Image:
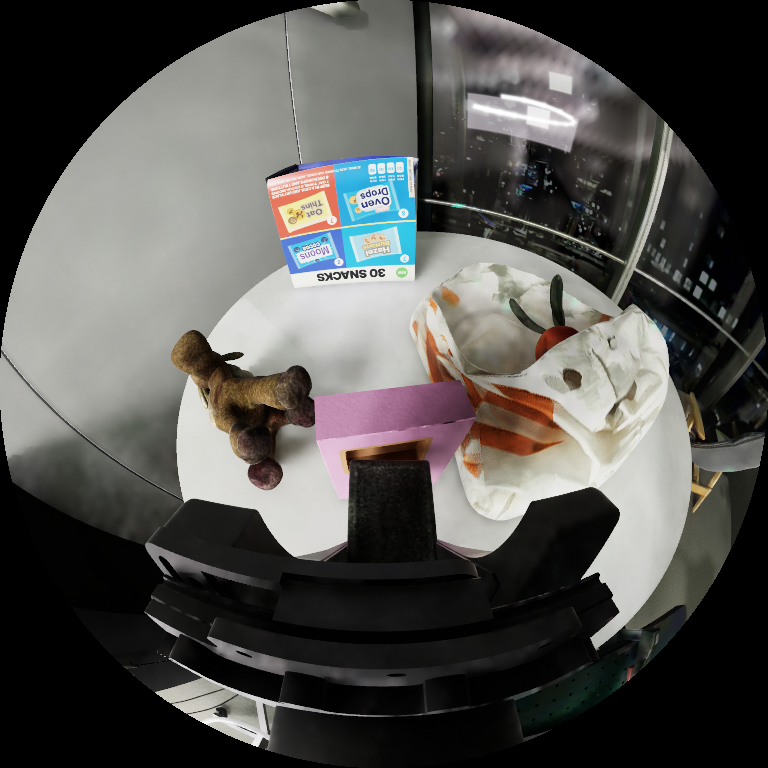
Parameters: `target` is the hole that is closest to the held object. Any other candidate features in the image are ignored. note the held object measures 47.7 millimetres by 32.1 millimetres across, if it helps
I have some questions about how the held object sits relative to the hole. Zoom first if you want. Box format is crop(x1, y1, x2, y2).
crop(310, 390, 510, 590)
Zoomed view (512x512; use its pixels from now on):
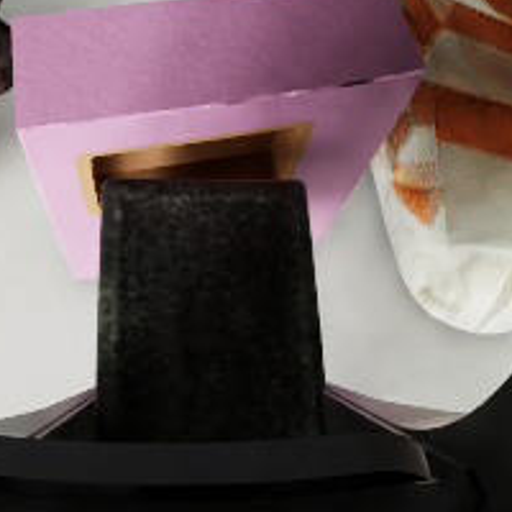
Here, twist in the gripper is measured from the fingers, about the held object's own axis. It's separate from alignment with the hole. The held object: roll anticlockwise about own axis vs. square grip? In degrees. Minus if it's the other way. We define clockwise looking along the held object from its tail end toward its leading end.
-6.2
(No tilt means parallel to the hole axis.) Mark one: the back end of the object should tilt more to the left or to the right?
right
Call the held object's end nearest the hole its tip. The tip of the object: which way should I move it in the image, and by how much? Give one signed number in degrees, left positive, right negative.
9.2°
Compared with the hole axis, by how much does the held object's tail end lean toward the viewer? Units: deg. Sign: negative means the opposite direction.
1.5
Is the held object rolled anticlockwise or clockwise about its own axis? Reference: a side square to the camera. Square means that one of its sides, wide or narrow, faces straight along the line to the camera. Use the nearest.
Clockwise
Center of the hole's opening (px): (193, 172)
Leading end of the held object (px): (199, 201)
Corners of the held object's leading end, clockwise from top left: (102, 173), (306, 176), (279, 222), (105, 221)
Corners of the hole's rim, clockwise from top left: (88, 157), (302, 125), (279, 183), (99, 211)
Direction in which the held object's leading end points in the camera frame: [-0.02, -0.76, 0.64]
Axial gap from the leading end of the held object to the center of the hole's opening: 8 mm
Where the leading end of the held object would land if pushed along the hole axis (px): (193, 174)
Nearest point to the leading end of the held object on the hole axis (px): (199, 200)
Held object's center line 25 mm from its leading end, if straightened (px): (219, 296)
